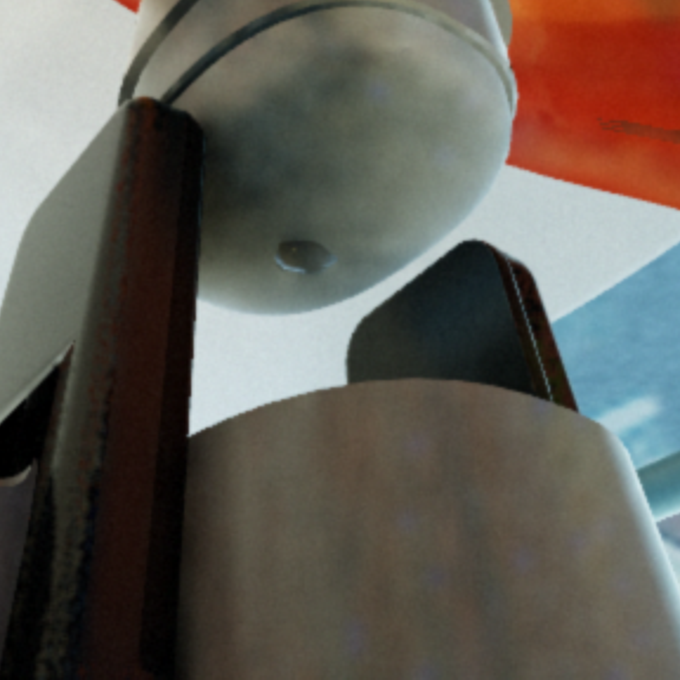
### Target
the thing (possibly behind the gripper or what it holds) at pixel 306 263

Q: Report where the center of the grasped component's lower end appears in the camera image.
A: (311, 545)

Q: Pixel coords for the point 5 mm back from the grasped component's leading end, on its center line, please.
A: (319, 646)

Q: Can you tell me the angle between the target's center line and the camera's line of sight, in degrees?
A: 59.4

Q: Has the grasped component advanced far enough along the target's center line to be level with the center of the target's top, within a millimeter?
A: no

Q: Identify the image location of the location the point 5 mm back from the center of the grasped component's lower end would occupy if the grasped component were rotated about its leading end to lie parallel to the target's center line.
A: (313, 647)

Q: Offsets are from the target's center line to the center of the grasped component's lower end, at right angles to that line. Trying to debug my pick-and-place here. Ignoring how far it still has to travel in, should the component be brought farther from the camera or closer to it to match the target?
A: Closer

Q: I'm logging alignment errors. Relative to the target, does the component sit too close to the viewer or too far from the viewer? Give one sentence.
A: It sits too far from the viewer.

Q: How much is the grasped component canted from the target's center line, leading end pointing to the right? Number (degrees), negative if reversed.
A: -3.8

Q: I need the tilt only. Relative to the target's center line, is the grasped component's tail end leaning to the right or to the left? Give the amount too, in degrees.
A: 3.8° right

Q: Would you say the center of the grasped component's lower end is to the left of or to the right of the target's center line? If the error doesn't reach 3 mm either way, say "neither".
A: neither

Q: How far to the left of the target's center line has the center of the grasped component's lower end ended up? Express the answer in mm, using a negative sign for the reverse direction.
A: 0.0

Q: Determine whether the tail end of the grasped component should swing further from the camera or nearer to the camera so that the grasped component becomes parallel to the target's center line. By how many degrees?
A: 2.3° further

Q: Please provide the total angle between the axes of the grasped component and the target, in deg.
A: 4.4
